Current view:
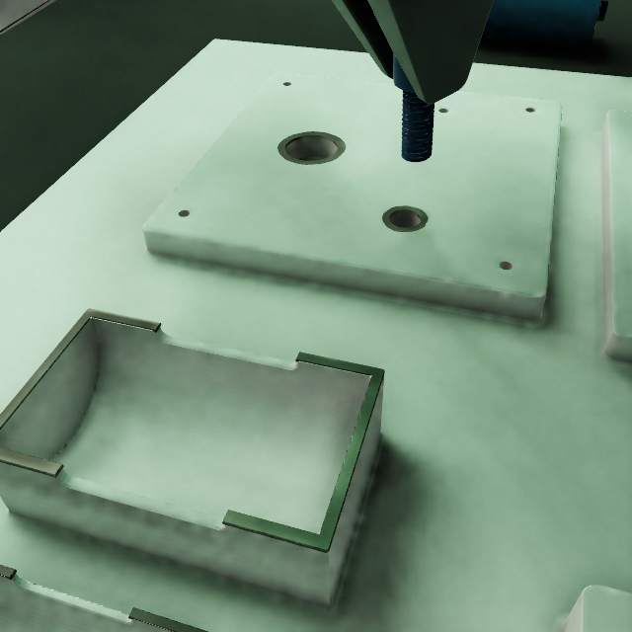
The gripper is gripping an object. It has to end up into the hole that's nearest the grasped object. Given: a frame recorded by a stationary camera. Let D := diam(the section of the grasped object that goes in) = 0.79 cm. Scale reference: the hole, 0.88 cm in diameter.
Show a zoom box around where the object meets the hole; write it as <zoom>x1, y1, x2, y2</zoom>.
<zoom>300, 100, 500, 300</zoom>
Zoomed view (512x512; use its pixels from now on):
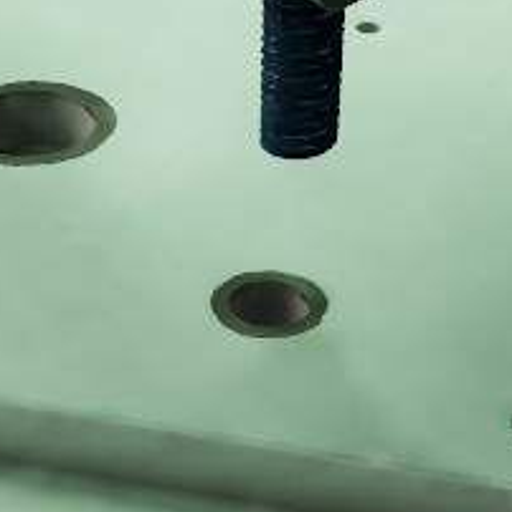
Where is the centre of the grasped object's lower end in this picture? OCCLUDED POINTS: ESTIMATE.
[298, 139]
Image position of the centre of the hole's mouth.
[268, 303]
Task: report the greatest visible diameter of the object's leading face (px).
78 px
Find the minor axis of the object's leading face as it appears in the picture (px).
42 px
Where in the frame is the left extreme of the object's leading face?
[258, 138]
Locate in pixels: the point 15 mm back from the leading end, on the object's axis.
[304, 2]
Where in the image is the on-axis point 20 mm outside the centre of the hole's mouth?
[281, 138]
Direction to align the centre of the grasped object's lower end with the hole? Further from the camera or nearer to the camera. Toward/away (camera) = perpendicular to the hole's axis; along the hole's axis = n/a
nearer
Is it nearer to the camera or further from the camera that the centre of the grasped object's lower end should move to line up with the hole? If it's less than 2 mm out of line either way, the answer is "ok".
ok
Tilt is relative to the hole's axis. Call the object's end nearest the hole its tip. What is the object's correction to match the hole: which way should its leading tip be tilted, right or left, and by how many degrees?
Left, 2 degrees
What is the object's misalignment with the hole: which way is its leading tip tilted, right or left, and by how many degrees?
Right, 2 degrees
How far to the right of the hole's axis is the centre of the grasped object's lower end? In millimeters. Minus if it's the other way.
1.7
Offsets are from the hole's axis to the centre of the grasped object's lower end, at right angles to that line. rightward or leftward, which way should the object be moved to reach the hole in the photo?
leftward
